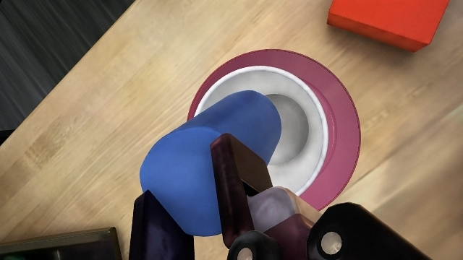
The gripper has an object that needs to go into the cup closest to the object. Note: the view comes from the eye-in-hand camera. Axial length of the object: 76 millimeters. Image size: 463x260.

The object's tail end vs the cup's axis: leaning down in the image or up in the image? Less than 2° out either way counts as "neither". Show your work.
Leading end at [245, 126]
50 mm back along its center line: [219, 156]
If it were straight, that would be at [220, 132]
The difference has a component of 24.4 px down in the image
At about 2.5 px/mm, that's 24.4 / 2.5 = 9.8 mm
Its tail end leans asin(9.8 / 50) = 11° that way, so its leading end points up in the image
Answer: Down
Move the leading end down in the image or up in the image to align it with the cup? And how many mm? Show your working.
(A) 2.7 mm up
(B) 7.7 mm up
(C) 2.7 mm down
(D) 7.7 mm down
Leading end at [245, 126], cup at [255, 139]
Gap along the axis ≈ 6.8 mm
Pushed straight in, it lands at [247, 125]
Its miss has a component of 13.7 px up in the image
Scale that way ≈ 1.79 px/mm
Offset = 13.7 / 1.79 = 7.7 mm
Answer: D
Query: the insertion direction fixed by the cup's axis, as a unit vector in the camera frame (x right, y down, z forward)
[0.23, -0.06, 0.97]
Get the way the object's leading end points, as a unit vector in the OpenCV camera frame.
[0.24, -0.26, 0.94]
